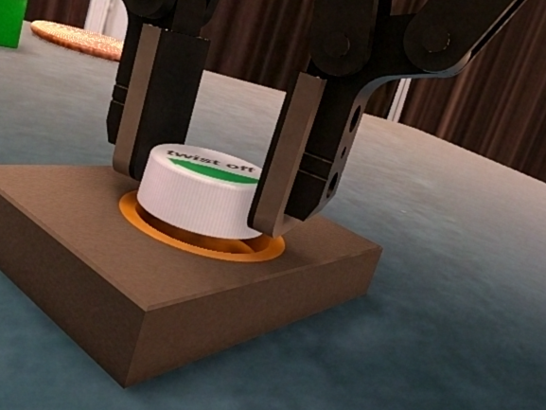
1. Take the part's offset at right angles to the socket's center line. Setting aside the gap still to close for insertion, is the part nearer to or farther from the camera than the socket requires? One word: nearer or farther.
nearer
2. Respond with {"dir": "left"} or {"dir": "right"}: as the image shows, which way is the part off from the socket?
{"dir": "left"}
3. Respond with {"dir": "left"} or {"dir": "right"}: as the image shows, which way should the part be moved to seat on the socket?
{"dir": "right"}
